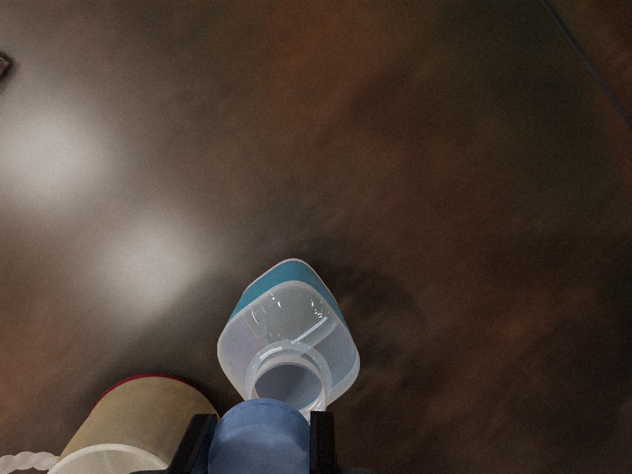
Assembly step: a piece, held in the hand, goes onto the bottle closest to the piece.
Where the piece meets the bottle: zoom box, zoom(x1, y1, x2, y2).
zoom(170, 244, 400, 474)
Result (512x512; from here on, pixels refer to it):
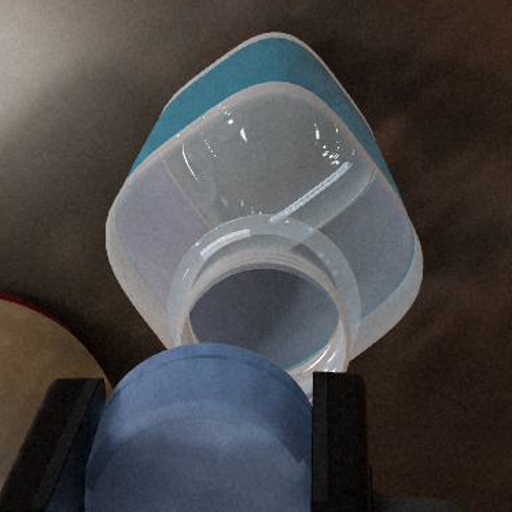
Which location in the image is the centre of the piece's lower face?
(209, 444)
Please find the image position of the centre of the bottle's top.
(263, 347)
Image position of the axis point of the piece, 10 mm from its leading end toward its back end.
(202, 488)
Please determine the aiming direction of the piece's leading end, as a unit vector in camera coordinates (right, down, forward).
[-0.02, -0.19, 0.98]
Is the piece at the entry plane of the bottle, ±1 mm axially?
no
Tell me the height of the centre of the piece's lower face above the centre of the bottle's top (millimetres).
17.4
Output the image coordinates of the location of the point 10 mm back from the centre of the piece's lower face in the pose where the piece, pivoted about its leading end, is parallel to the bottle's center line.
(204, 480)
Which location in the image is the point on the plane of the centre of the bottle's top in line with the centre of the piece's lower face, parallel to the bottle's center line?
(215, 391)
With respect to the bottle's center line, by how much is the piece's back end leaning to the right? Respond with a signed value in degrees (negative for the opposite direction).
-1
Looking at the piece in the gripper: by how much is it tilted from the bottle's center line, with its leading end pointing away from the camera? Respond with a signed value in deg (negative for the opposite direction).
-6
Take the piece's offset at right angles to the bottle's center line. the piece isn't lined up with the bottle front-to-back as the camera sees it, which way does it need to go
forward, toward the camera
